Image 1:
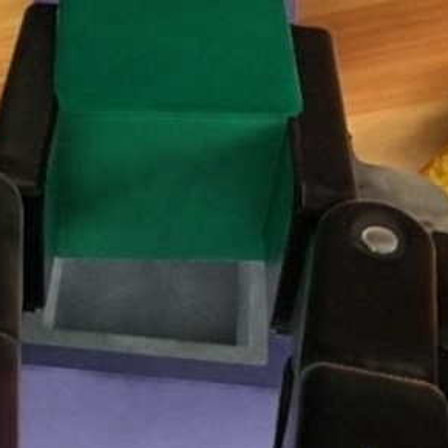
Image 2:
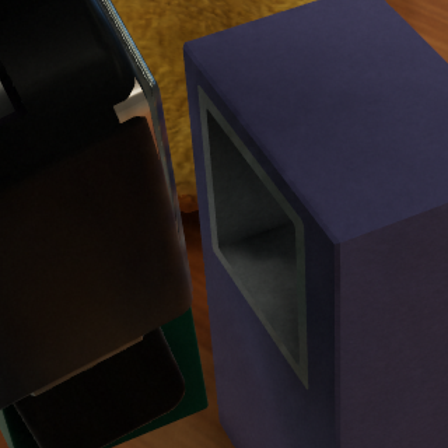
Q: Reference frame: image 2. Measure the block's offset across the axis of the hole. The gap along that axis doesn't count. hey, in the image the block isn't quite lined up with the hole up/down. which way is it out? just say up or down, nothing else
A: down

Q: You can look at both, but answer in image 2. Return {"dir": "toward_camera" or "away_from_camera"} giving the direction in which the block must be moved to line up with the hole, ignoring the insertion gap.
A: {"dir": "toward_camera"}

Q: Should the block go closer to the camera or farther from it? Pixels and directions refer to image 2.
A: Closer
